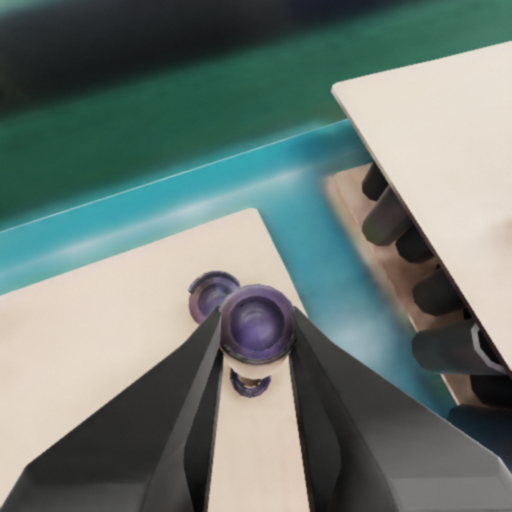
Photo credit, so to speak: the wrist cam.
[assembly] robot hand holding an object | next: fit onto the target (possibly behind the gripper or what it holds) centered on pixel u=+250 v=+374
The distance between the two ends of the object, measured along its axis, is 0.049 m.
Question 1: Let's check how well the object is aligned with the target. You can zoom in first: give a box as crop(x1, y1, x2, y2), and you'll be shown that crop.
crop(190, 300, 330, 440)
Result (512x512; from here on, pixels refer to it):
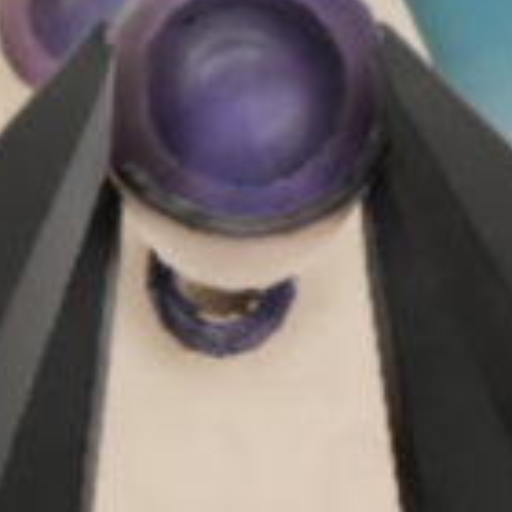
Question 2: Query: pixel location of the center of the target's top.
[221, 273]
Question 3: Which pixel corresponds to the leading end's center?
[238, 168]
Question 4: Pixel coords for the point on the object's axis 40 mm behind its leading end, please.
[243, 90]
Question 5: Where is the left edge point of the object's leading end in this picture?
[125, 168]
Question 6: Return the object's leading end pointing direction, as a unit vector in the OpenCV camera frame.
[-0.01, 0.48, 0.88]
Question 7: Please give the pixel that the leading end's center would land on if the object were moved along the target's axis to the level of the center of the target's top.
[240, 185]
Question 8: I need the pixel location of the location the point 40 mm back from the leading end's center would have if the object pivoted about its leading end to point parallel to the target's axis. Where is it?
[235, 135]
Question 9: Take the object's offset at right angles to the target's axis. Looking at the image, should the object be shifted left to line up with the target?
Yes
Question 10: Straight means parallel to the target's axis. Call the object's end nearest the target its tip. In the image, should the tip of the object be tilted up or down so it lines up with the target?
up
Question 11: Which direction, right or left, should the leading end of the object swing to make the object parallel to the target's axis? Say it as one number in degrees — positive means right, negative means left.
1
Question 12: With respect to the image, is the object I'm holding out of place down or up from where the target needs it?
up
